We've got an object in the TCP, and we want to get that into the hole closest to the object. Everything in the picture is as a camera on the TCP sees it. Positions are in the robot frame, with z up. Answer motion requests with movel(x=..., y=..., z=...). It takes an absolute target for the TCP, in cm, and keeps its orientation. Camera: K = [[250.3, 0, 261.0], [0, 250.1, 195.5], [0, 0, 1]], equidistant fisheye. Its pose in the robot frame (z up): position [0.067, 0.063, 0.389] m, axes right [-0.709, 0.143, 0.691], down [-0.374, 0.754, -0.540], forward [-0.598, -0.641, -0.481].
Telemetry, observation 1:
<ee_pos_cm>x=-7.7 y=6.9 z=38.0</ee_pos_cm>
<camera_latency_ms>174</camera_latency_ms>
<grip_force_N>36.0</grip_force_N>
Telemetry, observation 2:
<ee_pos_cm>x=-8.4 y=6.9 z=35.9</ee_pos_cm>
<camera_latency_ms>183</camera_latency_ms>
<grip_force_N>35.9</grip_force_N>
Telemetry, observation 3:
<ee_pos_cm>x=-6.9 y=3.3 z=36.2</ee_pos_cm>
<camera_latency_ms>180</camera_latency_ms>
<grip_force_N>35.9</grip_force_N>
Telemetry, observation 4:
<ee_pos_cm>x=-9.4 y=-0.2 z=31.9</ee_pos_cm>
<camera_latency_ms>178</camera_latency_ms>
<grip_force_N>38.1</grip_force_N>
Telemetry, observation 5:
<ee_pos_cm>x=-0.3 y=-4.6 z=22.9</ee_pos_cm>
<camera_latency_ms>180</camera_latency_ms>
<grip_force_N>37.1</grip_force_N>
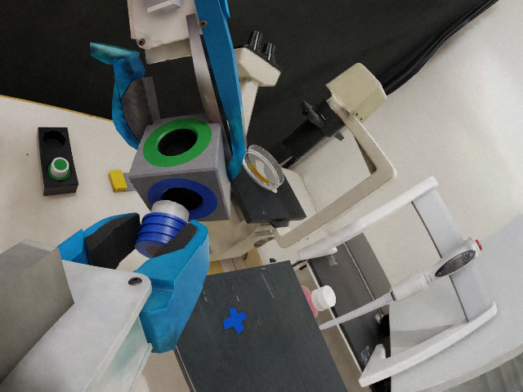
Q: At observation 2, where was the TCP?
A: x=-8.4 y=6.9 z=35.9
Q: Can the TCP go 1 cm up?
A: movel(x=-0.3, y=-4.6, z=23.9)
